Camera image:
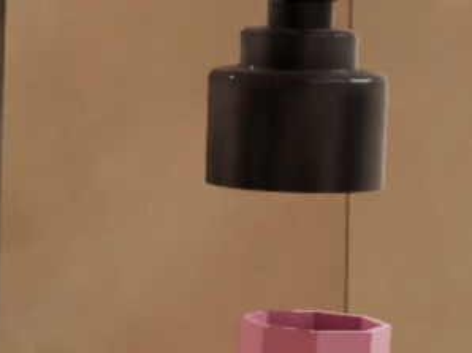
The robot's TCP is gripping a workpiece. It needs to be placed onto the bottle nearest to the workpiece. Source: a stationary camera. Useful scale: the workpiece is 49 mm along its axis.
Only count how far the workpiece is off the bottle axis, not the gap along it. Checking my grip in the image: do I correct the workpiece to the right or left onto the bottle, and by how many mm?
Right, 6 mm
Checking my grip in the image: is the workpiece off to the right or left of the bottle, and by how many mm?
Left, 6 mm
